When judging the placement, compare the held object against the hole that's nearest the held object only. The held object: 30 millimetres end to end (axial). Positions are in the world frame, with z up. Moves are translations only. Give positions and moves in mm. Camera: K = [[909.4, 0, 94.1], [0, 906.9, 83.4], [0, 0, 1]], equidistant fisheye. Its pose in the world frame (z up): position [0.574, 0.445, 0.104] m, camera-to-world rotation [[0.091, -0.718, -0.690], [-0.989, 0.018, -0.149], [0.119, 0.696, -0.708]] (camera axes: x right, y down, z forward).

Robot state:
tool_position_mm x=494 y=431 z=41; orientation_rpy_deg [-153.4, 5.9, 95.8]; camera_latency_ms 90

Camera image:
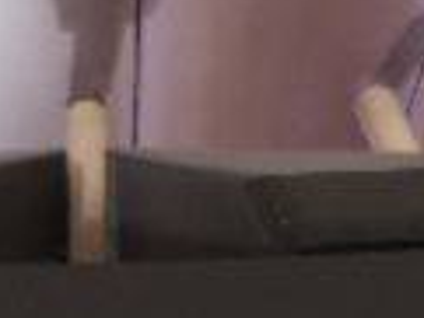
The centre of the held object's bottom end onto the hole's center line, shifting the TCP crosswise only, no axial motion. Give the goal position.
x=493 y=431 z=41
